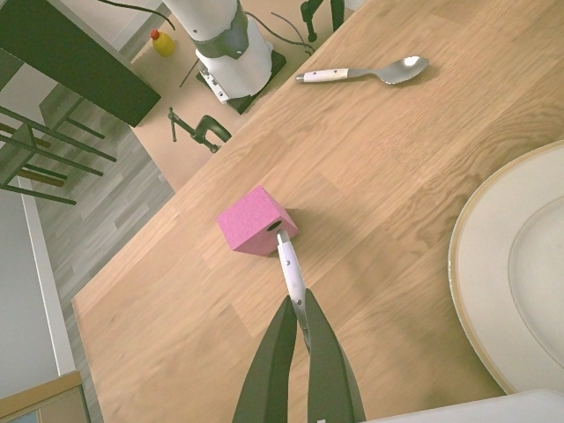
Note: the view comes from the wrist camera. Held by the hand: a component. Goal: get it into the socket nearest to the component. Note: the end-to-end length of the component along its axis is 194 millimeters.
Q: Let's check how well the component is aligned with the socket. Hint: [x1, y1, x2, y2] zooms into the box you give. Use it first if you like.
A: [240, 200, 340, 300]
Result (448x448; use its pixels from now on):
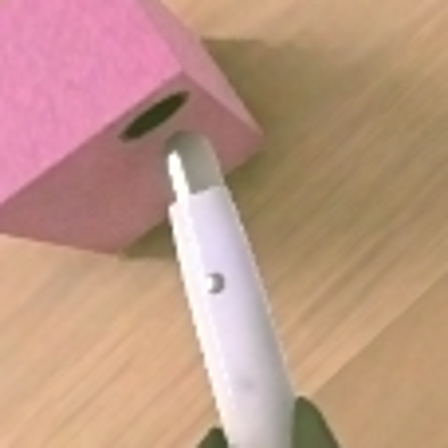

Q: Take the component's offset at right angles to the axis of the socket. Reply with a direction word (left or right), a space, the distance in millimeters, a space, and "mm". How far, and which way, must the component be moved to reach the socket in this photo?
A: left 2.6 mm

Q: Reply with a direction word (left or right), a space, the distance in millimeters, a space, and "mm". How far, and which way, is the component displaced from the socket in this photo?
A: right 2.6 mm

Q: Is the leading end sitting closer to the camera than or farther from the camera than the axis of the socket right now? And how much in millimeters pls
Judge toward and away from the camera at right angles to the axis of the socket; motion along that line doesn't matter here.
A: Unclear from this view: probably between 1.0 mm closer and 10.0 mm farther. A closer look or another angle would help.

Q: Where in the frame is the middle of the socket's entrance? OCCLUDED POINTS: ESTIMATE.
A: (154, 116)

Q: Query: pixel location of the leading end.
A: (179, 131)

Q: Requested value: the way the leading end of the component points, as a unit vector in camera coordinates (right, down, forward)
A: [-0.27, -0.87, 0.41]

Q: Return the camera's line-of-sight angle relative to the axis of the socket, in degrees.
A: 69°

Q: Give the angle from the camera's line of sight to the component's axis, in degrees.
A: 70°

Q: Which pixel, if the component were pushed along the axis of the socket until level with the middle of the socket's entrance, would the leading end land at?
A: (167, 113)
